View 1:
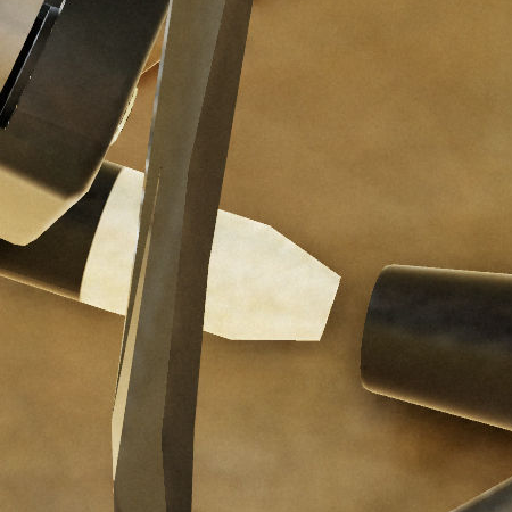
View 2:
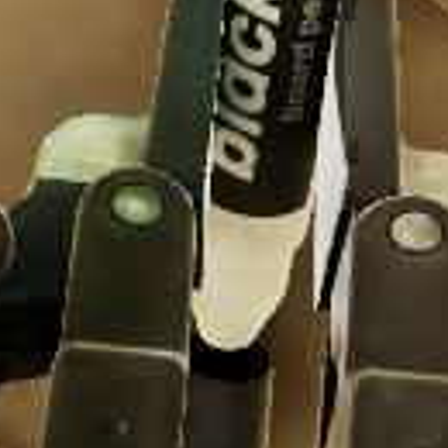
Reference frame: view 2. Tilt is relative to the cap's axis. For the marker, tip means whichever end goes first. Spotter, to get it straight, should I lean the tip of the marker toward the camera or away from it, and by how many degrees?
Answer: Toward the camera, 14°
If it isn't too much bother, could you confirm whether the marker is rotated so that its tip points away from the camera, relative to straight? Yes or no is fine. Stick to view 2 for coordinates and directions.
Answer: Yes
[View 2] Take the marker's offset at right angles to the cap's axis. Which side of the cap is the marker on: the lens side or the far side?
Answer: the lens side
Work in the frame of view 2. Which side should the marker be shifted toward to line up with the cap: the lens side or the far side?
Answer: the far side
